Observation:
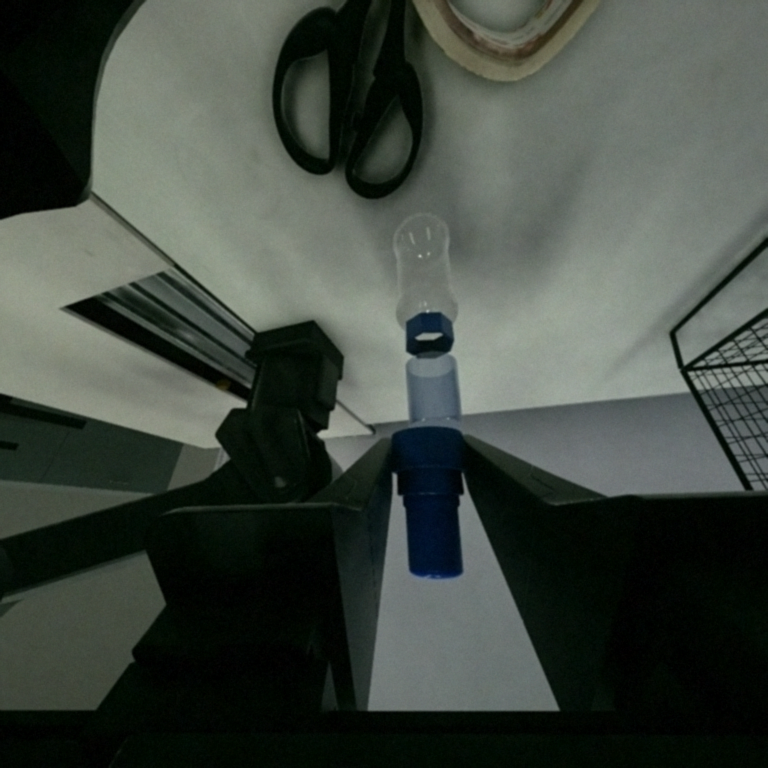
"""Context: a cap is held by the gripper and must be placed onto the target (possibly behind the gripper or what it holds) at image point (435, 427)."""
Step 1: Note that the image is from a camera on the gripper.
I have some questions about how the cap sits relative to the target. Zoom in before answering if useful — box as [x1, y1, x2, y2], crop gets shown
[330, 380, 550, 600]
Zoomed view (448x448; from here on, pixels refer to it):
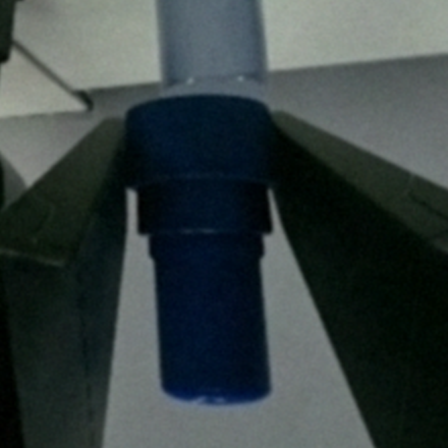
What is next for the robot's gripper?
Move the cap 4 mm right and 2 mm toward the camera. Then push it straight on.
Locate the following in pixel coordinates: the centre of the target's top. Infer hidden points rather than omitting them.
(215, 96)
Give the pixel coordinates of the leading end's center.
(195, 113)
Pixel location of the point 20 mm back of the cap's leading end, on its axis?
(203, 224)
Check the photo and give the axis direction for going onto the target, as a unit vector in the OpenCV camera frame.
[0.01, -0.89, 0.46]
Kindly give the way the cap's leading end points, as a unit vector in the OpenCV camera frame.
[0.00, -0.90, 0.44]
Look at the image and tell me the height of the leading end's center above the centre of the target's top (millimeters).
3
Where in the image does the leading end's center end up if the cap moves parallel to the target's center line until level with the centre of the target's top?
(194, 99)
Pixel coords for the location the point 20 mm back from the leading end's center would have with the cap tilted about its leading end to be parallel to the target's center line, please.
(202, 223)
